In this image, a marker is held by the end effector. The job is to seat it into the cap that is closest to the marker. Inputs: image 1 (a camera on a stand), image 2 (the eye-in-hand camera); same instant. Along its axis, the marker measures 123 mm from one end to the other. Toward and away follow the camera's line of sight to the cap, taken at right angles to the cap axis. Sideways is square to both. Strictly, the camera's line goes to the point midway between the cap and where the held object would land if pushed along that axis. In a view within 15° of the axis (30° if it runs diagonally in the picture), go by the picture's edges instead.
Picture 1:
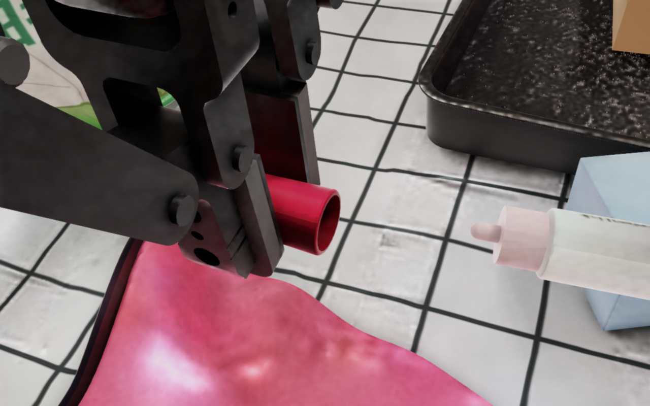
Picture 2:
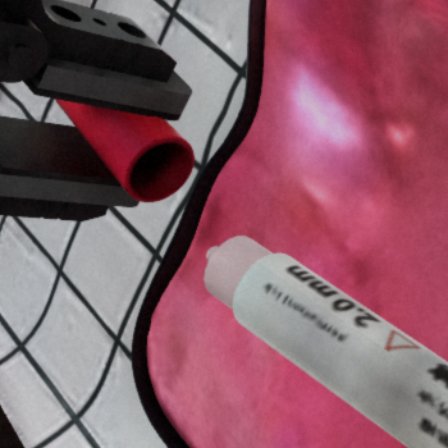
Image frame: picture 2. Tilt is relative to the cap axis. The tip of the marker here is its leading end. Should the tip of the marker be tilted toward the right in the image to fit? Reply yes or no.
yes

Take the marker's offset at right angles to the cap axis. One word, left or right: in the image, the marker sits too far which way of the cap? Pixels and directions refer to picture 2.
left

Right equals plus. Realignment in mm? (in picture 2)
3.2 mm

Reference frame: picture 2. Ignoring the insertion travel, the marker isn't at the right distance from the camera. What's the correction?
Move it farther from the camera.
